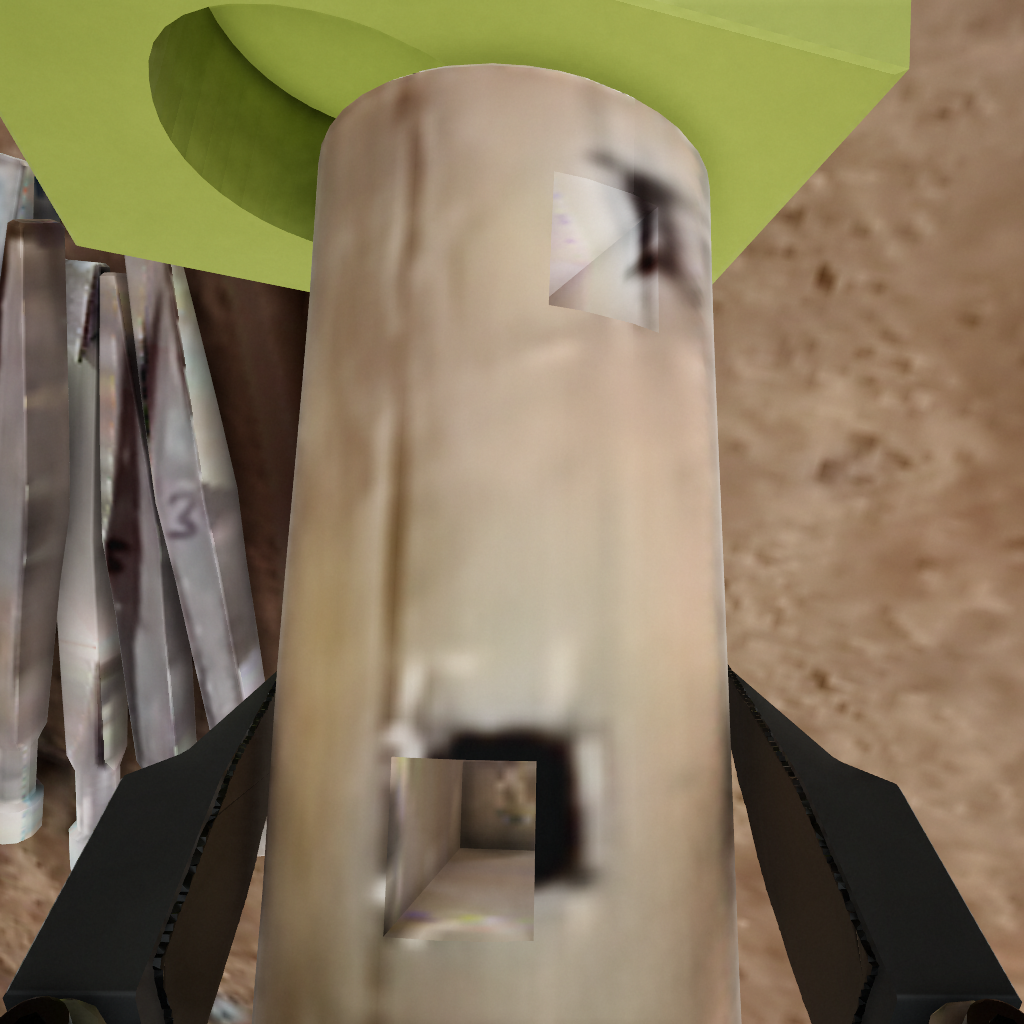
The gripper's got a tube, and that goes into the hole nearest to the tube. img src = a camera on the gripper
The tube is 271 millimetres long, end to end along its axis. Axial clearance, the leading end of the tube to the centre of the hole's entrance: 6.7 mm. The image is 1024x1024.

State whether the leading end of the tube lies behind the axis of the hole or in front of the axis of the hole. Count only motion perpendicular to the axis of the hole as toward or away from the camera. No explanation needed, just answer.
In front

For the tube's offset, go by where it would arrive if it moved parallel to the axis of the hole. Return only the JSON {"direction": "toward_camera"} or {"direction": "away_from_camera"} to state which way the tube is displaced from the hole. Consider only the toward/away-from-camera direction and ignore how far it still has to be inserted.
{"direction": "toward_camera"}

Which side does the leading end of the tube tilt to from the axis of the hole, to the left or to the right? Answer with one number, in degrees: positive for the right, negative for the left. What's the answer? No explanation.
-6

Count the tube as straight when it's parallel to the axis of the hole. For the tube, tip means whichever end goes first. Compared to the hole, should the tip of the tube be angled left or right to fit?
Right.

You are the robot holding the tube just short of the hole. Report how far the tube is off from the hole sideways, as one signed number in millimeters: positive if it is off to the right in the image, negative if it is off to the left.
+29 mm

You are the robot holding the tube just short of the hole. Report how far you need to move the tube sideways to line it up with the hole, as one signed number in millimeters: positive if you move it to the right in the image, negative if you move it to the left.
-29 mm

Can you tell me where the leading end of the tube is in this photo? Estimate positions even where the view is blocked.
(507, 193)

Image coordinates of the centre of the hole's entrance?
(339, 156)

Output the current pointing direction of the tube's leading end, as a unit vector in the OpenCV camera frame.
[0.02, -0.98, 0.21]

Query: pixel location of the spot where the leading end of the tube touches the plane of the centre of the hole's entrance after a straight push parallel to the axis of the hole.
(512, 157)

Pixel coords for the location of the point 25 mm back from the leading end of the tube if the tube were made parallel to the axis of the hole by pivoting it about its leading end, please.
(487, 332)
